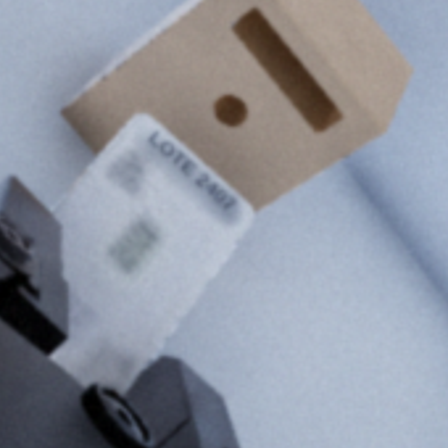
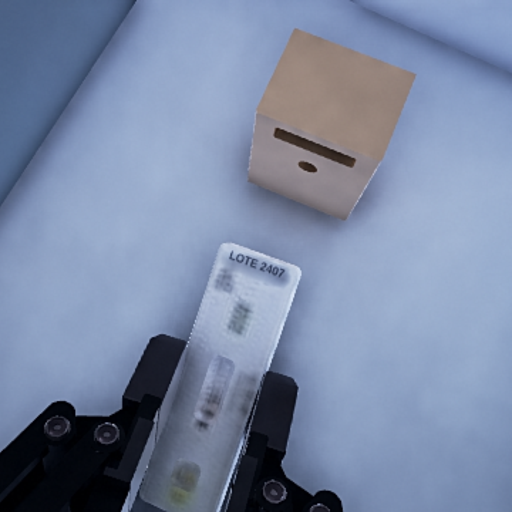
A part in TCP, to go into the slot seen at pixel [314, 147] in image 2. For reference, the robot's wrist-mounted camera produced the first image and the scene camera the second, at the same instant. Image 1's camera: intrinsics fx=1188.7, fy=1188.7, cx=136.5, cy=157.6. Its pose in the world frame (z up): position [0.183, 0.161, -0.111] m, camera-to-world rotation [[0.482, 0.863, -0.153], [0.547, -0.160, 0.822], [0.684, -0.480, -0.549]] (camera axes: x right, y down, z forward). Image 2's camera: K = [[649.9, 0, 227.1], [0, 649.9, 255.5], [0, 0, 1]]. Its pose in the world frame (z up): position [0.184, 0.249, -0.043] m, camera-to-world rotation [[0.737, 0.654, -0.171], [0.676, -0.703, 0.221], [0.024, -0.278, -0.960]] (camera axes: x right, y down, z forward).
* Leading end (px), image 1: [194, 166]
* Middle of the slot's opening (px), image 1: [287, 71]
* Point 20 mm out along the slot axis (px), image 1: [248, 128]
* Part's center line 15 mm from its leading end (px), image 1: [130, 245]
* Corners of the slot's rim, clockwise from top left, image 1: [228, 26], [255, 6], [345, 117], [317, 135]
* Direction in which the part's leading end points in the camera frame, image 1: [0.55, -0.64, 0.55]
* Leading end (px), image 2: [262, 254]
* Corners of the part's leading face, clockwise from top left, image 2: [221, 240], [226, 240], [303, 268], [300, 269]
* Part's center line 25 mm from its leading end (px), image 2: [229, 352]
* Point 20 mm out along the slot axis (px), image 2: [282, 219]
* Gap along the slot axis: 28.1 mm
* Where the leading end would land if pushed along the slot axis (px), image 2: [305, 154]
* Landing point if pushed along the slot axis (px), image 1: [255, 82]

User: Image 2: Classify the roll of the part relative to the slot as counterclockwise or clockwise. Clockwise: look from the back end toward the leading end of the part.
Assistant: Counterclockwise

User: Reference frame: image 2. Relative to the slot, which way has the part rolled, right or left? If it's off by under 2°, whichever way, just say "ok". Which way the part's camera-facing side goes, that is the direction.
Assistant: Left

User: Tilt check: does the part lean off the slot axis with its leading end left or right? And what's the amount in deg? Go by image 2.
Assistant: Left, 5°

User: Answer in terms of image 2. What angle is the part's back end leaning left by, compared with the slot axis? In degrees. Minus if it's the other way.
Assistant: -5

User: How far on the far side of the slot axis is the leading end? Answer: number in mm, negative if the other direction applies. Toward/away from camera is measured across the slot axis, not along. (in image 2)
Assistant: 5.1

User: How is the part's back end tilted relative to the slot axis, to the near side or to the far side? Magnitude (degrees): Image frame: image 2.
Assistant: Far side, 22°

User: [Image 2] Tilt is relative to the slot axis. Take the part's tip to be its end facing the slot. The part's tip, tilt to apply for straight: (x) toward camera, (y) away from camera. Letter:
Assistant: y

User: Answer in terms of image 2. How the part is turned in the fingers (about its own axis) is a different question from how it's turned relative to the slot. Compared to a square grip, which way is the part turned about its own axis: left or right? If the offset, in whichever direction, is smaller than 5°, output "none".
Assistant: Left

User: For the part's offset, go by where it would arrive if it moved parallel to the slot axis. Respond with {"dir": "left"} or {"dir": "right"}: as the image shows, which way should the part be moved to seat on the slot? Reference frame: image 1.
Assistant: {"dir": "right"}

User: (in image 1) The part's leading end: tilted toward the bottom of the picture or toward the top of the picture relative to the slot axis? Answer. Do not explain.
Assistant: Up
